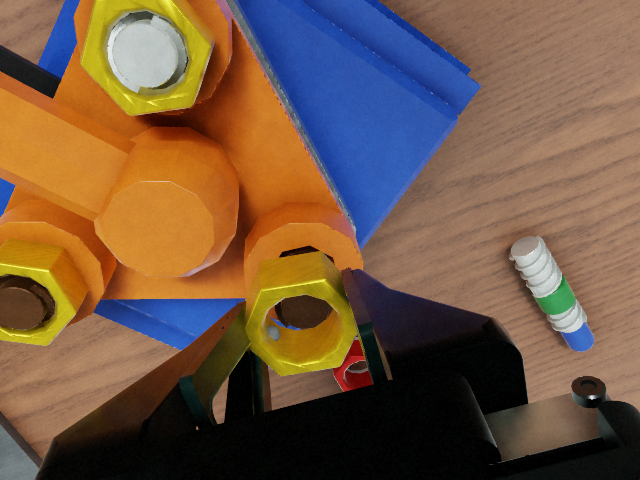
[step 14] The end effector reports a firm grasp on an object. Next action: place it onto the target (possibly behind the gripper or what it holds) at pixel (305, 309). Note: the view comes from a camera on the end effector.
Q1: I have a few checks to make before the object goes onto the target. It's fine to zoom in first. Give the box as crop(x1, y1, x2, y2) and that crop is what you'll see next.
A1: crop(180, 170, 420, 410)
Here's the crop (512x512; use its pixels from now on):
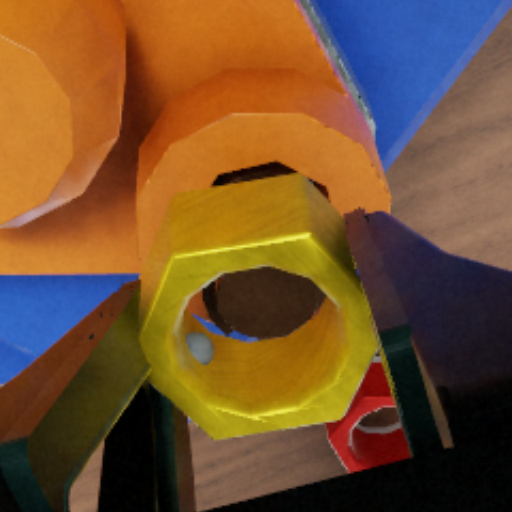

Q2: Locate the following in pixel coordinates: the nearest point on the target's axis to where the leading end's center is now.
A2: (274, 350)

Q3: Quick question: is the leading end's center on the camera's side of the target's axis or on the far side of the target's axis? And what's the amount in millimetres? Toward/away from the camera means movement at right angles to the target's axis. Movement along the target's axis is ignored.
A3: 13 mm to the camera's side

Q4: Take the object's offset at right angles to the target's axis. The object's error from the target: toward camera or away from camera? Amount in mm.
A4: Toward camera, 13 mm.

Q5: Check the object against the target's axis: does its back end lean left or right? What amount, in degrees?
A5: 0.7 degrees left

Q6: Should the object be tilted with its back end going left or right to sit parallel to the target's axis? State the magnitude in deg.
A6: 0.7 degrees right

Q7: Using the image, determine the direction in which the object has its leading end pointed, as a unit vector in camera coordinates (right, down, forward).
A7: [-0.07, -0.45, 0.89]

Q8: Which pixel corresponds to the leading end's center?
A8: (255, 273)

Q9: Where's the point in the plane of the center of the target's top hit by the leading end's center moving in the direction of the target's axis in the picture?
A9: (250, 223)

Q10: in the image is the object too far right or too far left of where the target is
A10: too far left

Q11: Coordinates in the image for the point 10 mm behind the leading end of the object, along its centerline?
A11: (258, 315)

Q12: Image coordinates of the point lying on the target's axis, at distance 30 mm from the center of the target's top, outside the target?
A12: (282, 428)

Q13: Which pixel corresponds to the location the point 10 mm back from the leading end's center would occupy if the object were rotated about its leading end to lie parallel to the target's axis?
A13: (259, 316)
